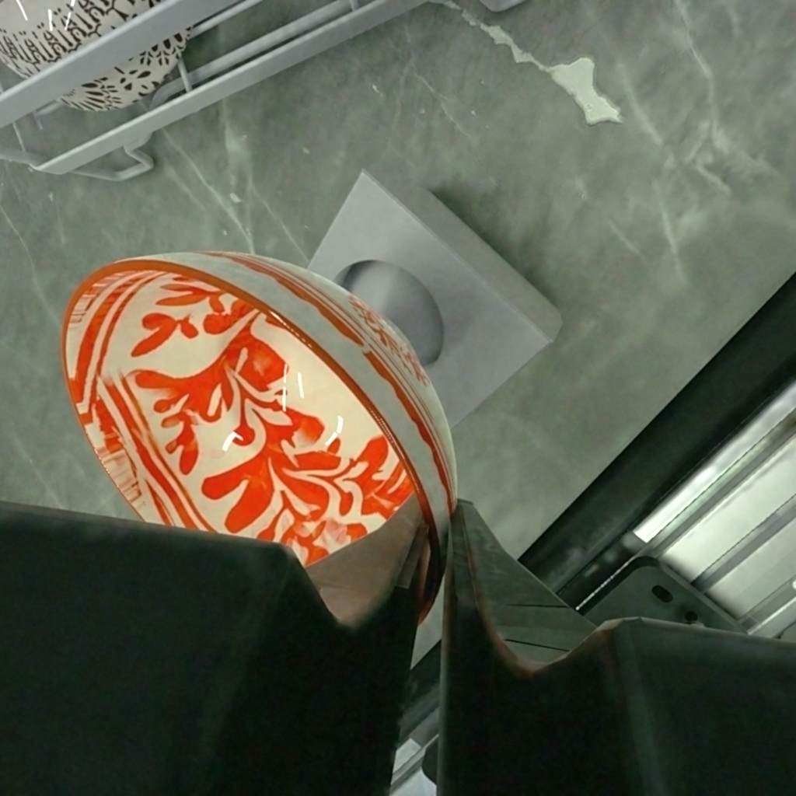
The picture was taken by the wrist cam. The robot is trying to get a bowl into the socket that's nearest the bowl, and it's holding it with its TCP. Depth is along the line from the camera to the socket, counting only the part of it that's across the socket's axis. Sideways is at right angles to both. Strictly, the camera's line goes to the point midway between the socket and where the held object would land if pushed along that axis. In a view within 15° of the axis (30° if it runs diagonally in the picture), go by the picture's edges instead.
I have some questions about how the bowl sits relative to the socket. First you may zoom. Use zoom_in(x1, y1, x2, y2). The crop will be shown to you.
zoom_in(160, 230, 620, 690)
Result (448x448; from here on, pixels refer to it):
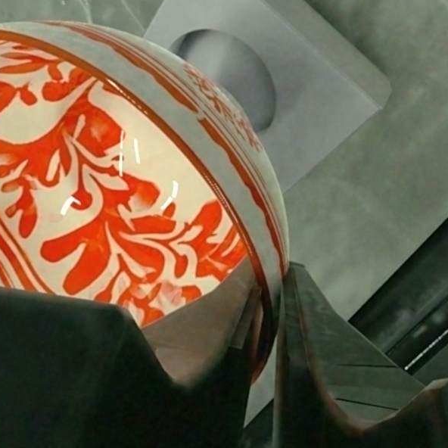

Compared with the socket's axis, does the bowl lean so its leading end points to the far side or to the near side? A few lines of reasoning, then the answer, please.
If it were straight, the bowl would be seen about 41° from end-on
It's seen about 44° from end-on
Its rear end leans 44 - 41 = 3° to the far side, so its leading end points to the near side
Final answer: near side

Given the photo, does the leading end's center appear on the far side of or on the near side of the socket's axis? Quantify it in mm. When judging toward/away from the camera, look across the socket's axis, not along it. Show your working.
Leading end at (195, 133), socket at (216, 91)
Gap along the axis ≈ 41.8 mm
Pushed straight in, it lands at (244, 86)
Its miss has a component of 24.9 px to the near side
Scale that way ≈ 1.99 px/mm
Offset = 24.9 / 1.99 = 12.5 mm
Final answer: 12.5 mm to the near side

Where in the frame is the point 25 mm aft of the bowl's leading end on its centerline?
(153, 170)

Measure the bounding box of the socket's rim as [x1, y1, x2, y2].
[161, 28, 275, 147]

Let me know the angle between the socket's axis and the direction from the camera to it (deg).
37

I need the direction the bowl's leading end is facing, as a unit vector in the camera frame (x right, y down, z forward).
[0.47, -0.51, 0.73]

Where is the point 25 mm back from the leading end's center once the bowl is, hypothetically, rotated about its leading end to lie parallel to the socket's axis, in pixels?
(156, 170)
